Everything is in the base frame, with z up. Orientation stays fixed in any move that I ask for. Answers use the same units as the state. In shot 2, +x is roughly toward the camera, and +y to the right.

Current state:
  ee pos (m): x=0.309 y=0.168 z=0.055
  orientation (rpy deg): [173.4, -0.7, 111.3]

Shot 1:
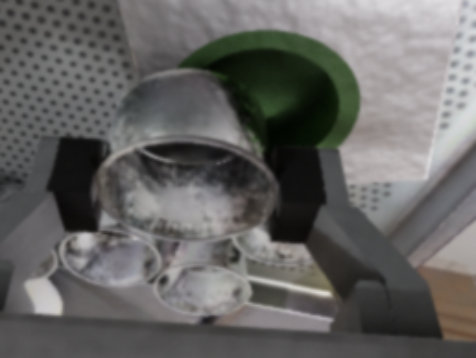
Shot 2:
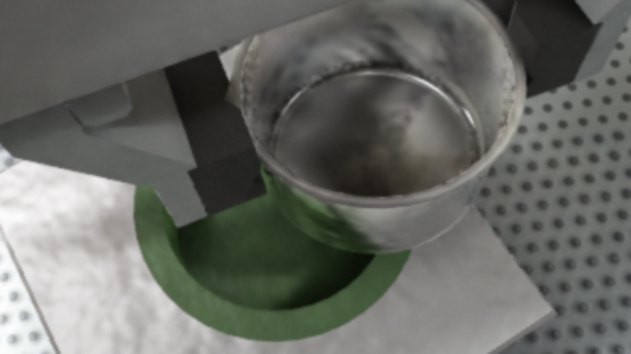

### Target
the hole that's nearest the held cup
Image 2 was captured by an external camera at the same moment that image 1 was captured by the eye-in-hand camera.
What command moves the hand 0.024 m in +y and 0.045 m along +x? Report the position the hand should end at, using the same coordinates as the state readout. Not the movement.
x=0.354 y=0.192 z=0.055

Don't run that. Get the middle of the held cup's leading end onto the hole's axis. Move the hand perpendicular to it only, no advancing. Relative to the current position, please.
x=0.006 y=-0.017 z=0.000
